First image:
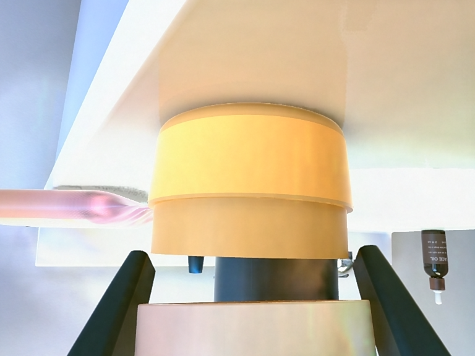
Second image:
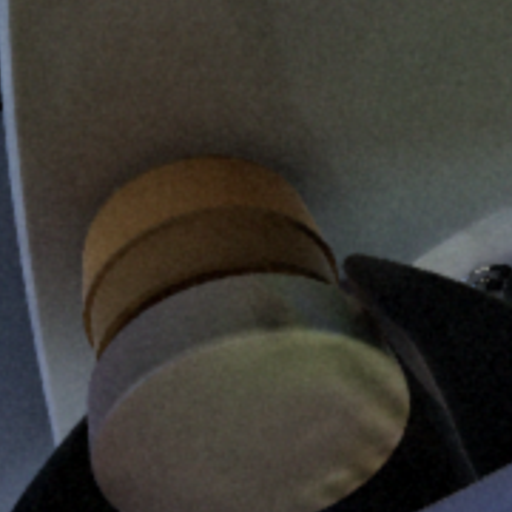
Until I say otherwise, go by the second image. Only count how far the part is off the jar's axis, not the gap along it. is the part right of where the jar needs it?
yes

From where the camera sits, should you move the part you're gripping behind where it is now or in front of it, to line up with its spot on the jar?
Behind

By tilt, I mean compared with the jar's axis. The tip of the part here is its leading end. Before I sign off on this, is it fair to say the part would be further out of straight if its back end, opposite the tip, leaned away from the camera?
No
